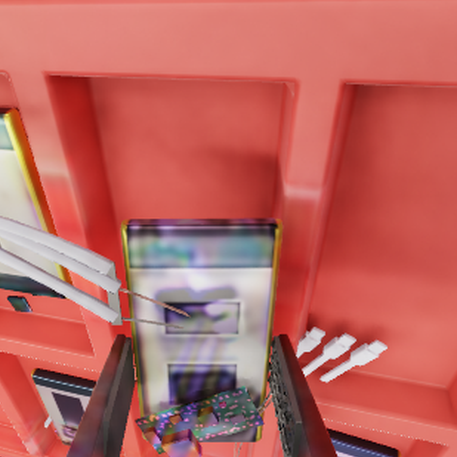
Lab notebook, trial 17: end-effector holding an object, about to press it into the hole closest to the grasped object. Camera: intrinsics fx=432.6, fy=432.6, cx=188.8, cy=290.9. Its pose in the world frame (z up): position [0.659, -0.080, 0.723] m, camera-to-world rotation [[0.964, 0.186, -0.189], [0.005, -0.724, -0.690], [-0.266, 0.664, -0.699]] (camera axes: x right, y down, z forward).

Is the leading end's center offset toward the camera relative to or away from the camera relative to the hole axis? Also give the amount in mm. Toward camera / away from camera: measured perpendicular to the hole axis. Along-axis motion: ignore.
7.9 mm away
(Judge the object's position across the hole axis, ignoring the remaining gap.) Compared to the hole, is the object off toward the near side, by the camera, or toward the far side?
Toward the far side, 7.9 mm.
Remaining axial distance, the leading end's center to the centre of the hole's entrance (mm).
26.8 mm
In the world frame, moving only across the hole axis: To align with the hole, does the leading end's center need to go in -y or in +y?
+y
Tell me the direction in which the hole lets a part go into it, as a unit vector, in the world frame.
[0.00, 0.00, -1.00]
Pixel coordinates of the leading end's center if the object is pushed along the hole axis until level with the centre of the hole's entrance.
(215, 296)
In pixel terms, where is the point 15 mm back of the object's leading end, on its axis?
(201, 360)
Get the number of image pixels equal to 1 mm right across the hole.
2.2
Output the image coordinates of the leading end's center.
(202, 338)
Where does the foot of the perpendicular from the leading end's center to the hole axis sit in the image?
(159, 308)
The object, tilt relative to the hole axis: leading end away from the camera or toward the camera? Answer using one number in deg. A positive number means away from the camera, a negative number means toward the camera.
16
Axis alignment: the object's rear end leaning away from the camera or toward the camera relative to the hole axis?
toward
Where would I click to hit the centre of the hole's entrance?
(177, 268)
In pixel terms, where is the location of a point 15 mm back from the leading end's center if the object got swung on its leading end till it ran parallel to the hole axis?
(193, 365)
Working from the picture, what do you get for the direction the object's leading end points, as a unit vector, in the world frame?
[-0.23, -0.21, -0.95]
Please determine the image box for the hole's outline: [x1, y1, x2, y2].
[44, 71, 298, 391]
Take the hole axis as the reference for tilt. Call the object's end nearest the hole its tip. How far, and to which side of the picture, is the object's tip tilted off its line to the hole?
10° to the left
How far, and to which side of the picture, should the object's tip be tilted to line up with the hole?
10° to the right
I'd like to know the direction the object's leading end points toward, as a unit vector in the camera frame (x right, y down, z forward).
[0.03, -0.52, 0.85]
